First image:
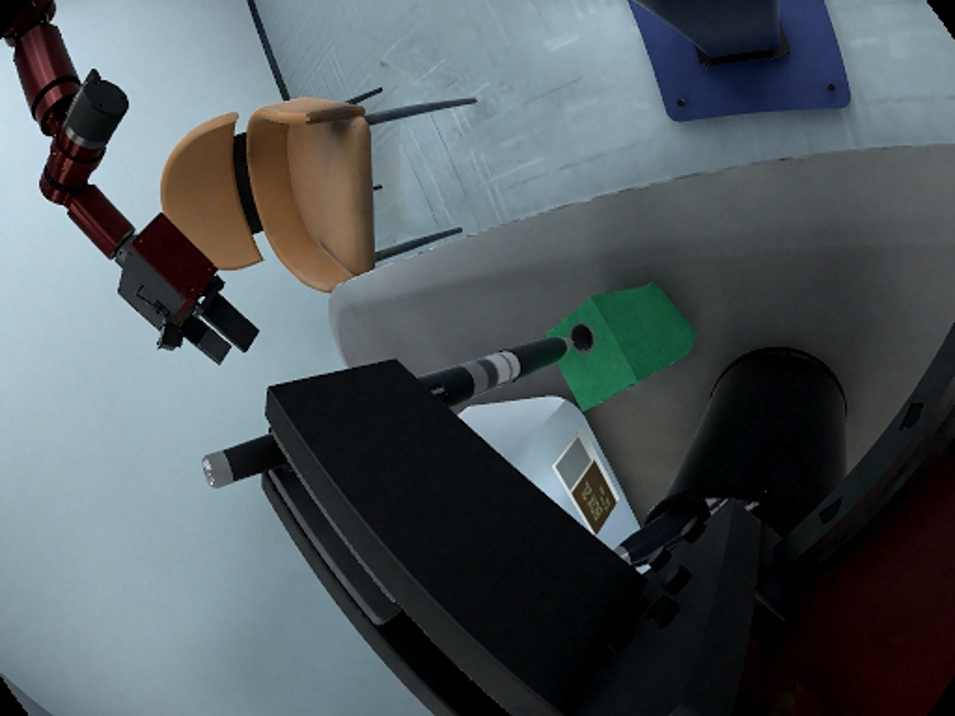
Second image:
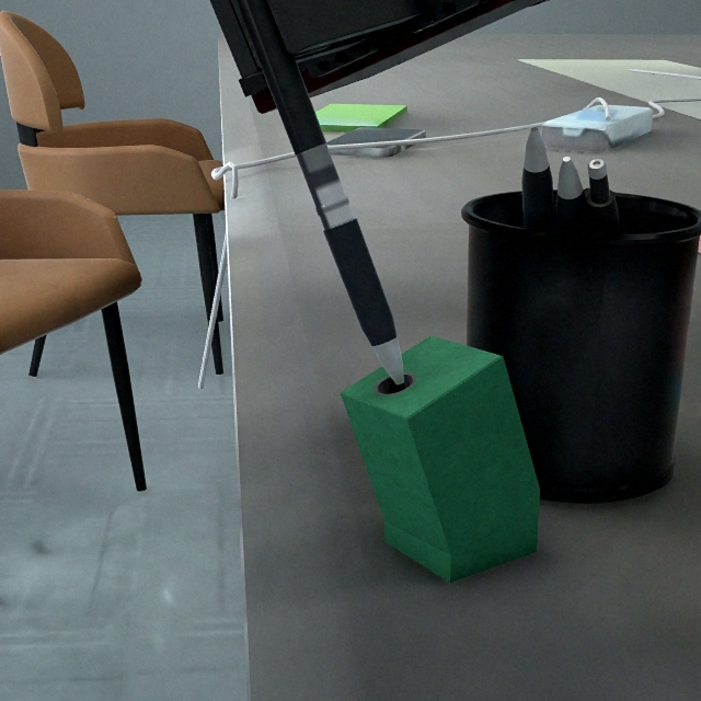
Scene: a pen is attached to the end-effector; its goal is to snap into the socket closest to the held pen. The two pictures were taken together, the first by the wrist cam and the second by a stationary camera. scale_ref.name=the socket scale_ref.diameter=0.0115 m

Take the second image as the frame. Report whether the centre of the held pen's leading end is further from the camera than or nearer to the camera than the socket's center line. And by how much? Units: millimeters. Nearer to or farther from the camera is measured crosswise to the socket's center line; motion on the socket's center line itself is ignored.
4.6 mm nearer

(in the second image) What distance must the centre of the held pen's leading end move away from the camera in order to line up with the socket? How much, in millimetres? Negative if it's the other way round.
4.6
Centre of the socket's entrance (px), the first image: (581, 338)
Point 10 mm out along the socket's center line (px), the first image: (566, 342)
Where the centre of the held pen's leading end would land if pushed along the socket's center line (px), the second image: (402, 388)

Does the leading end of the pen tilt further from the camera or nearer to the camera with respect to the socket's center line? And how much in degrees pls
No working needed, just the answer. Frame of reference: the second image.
16.9° nearer

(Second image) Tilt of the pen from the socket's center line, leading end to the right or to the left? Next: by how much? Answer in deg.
3.0° right
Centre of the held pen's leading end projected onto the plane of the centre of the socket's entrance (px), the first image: (574, 341)
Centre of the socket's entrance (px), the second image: (395, 384)
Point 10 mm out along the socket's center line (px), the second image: (386, 356)
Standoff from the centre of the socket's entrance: 2.0 mm
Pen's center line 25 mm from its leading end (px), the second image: (371, 307)
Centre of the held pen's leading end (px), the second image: (400, 383)
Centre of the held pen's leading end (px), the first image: (571, 342)
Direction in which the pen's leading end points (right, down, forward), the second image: [0.36, 0.92, 0.13]
